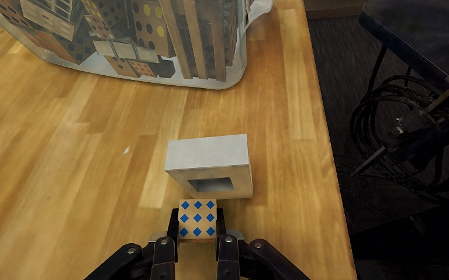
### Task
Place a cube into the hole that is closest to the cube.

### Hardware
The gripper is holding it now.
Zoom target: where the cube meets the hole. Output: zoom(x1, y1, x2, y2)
zoom(130, 140, 260, 270)
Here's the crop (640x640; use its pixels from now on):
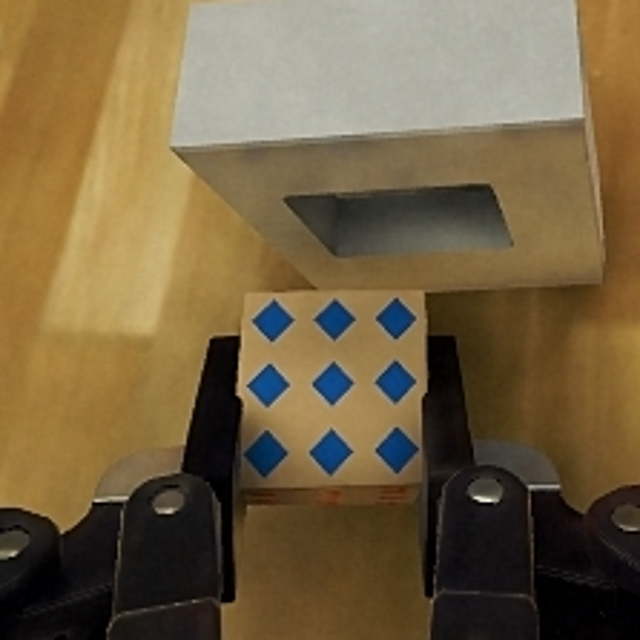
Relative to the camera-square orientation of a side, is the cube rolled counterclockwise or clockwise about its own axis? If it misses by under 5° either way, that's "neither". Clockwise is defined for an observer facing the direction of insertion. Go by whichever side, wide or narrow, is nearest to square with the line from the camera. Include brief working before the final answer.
Across its leading end, its midline runs from (252, 306) to (421, 308)
Square to the camera, that would run from (252, 306) to (421, 309)
So it's rolled about 1° counterclockwise
Answer: neither
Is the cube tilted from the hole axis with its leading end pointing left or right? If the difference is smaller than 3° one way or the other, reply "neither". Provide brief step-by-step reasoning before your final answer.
Leading end at (337, 307)
30 mm back along its center line: (328, 494)
If it were straight, that would be at (327, 494)
The difference has a component of 0.3 px right
At about 6.17 px/mm, that's 0.3 / 6.17 = 0.0 mm
Its rear end leans asin(0.0 / 30) = 0° that way
Answer: neither
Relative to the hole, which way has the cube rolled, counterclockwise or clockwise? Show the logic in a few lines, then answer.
Across its leading end, its midline runs from (252, 306) to (421, 308)
Matched to the hole, that would run from (257, 311) to (420, 303)
So it's rolled about 14° clockwise
Answer: Clockwise
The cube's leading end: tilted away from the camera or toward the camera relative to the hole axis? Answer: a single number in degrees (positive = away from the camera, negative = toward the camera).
0
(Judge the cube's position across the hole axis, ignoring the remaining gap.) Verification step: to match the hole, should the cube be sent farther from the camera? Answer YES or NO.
NO
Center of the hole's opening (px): (405, 224)
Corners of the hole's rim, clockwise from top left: (279, 196), (491, 183), (515, 247), (334, 258)
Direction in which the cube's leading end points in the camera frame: [-0.01, -0.86, 0.50]
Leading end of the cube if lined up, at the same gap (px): (404, 283)
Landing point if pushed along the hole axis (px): (340, 251)
